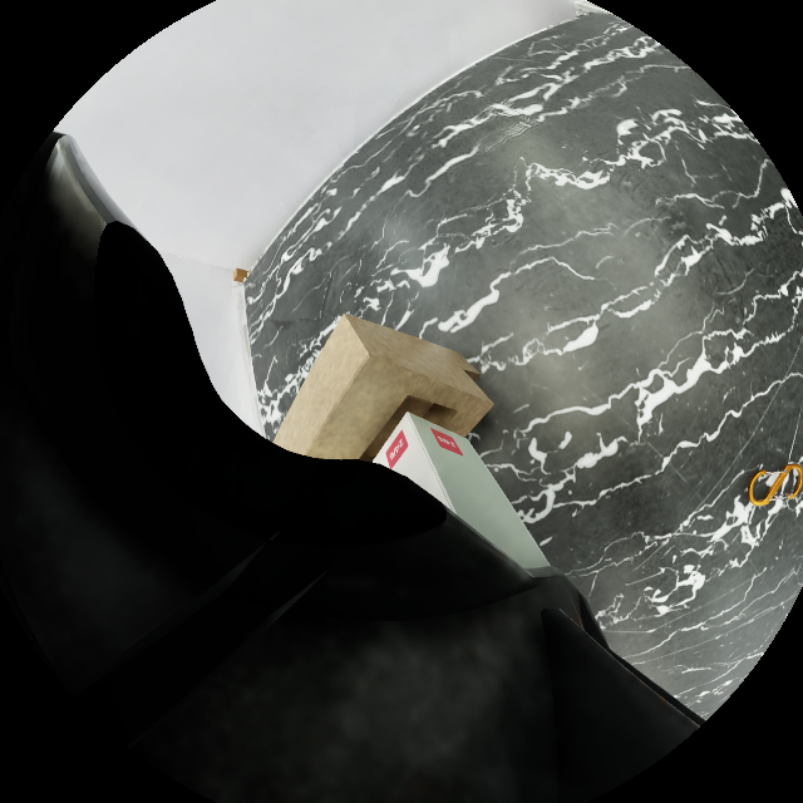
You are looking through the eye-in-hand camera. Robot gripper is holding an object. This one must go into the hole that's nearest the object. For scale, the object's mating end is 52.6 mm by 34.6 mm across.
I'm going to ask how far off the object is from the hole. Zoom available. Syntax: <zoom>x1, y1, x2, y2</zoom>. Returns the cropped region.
<zoom>280, 300, 530, 550</zoom>
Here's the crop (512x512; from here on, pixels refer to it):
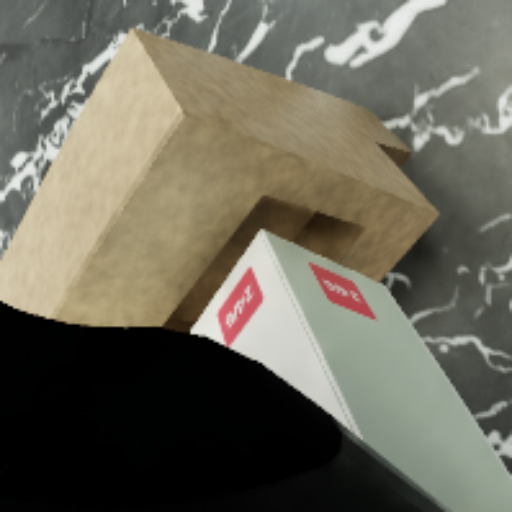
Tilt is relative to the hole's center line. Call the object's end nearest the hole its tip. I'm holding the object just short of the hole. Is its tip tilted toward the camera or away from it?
Away from the camera.
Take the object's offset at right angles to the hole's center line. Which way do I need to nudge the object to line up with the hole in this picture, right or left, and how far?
Right, 4.2 mm
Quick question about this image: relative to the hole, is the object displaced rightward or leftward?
It's displaced leftward.
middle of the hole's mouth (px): (251, 295)
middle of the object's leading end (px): (259, 348)
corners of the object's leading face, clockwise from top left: (260, 226), (385, 284), (259, 439), (137, 405)
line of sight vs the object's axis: 43°
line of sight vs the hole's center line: 56°
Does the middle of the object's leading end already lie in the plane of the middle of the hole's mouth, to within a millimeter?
no
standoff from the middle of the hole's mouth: 13.9 mm
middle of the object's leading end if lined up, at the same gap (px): (276, 339)
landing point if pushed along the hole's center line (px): (235, 302)
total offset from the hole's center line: 4.2 mm
